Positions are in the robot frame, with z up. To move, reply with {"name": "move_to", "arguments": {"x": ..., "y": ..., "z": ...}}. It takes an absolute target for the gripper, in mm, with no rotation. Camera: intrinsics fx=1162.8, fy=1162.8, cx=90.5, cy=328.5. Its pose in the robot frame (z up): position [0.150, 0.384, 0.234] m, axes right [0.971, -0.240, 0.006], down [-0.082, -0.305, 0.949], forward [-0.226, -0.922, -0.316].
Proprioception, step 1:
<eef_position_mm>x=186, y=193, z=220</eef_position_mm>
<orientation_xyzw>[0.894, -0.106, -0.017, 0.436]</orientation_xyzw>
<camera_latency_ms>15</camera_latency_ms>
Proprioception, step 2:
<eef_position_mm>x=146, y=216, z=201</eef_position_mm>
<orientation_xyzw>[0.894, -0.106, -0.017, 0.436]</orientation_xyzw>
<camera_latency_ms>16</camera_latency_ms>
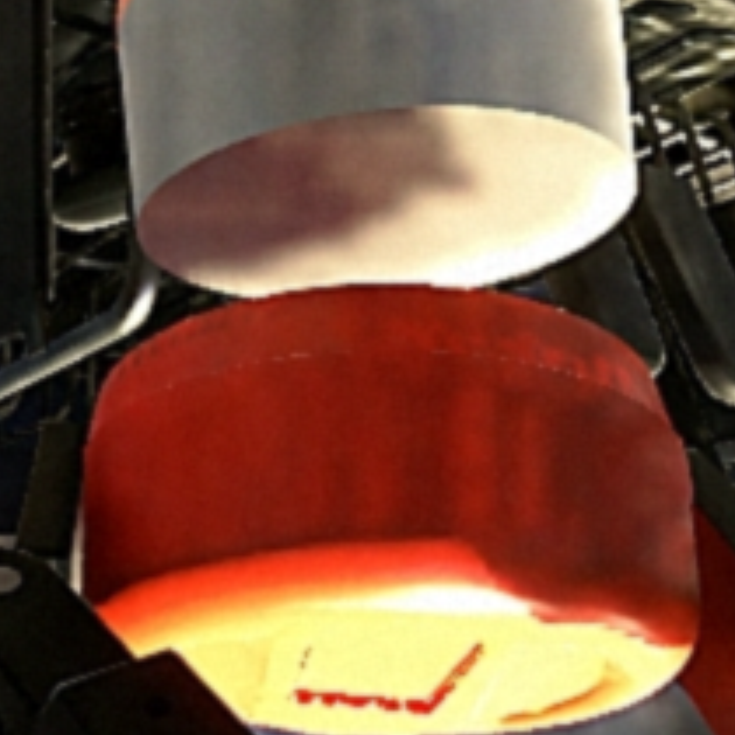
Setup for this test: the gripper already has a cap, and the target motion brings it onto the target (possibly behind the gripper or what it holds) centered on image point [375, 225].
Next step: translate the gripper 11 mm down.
{"name": "move_to", "arguments": {"x": 146, "y": 216, "z": 190}}
